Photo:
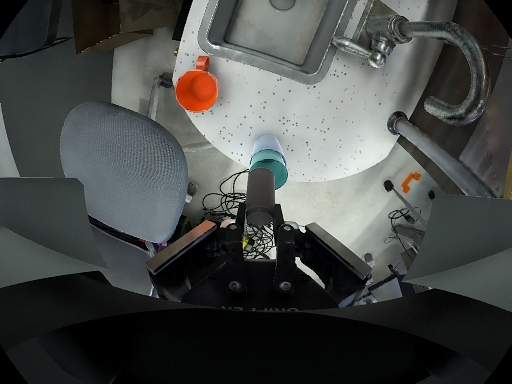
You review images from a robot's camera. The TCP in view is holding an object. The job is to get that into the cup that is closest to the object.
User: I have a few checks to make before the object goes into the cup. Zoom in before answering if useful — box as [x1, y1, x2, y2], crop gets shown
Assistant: [190, 100, 350, 260]
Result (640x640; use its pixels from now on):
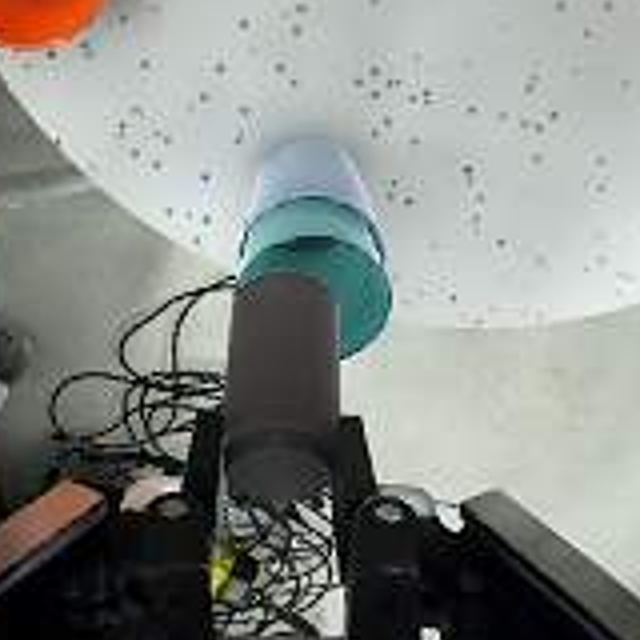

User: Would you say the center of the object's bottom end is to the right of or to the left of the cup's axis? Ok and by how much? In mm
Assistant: Left, 7.4 mm

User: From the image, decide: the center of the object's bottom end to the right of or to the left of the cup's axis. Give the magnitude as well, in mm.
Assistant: Left, 7.4 mm

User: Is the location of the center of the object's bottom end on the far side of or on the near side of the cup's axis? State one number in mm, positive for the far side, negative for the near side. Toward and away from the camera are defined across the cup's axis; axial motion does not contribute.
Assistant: -19.6

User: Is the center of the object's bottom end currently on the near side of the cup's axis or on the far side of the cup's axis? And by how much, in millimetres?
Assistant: Near side, 19.6 mm

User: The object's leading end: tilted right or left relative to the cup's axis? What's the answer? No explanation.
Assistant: Right

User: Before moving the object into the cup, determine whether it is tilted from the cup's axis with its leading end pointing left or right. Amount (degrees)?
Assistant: Right, 2 degrees

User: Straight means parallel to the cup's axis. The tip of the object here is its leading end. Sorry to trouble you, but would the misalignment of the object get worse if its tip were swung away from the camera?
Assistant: No

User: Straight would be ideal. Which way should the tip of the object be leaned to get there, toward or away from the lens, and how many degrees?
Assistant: Away from the lens, 13°
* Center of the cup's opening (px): [312, 304]
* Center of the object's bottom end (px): [286, 299]
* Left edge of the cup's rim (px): [237, 306]
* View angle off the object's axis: 46 degrees
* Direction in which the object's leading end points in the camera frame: [0.05, -0.78, 0.63]
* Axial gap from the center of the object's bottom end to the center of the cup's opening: 27.1 mm
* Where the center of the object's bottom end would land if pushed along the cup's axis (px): [285, 248]
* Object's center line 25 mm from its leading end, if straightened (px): [286, 358]
